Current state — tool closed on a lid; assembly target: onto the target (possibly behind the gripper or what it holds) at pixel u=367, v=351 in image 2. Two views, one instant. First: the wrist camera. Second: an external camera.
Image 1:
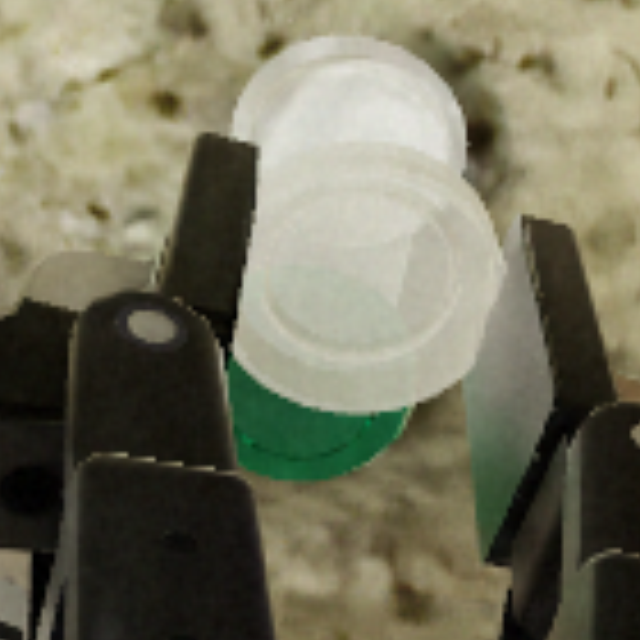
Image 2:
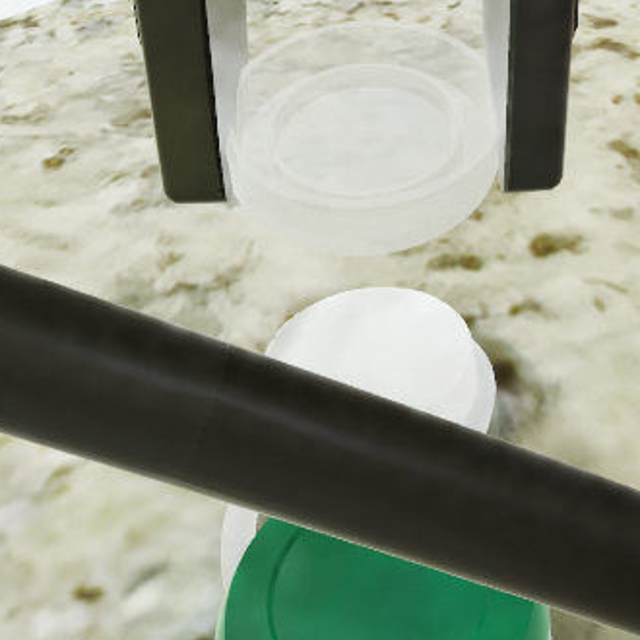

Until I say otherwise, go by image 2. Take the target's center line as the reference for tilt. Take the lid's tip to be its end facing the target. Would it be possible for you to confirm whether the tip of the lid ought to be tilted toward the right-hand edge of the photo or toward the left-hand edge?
It ought to be tilted toward the right-hand edge.
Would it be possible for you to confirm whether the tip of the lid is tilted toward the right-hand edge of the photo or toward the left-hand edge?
It is tilted toward the left-hand edge.
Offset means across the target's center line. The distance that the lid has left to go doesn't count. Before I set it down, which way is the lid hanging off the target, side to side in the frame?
Right
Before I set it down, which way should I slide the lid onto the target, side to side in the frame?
Left
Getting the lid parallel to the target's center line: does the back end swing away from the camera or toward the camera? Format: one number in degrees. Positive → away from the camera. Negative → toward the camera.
10.1
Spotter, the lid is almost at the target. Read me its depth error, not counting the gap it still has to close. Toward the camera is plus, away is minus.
+2.4 mm
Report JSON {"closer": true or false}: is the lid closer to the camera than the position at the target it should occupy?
{"closer": true}
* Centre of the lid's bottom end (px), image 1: (359, 262)
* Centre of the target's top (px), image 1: (348, 160)
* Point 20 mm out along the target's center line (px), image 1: (345, 207)
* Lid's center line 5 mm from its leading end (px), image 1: (359, 285)
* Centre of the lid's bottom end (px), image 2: (366, 151)
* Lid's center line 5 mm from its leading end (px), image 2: (365, 117)
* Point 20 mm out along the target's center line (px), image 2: (354, 221)
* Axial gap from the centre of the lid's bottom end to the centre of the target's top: 31.2 mm
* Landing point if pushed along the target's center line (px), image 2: (386, 362)
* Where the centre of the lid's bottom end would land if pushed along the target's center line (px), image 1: (361, 180)
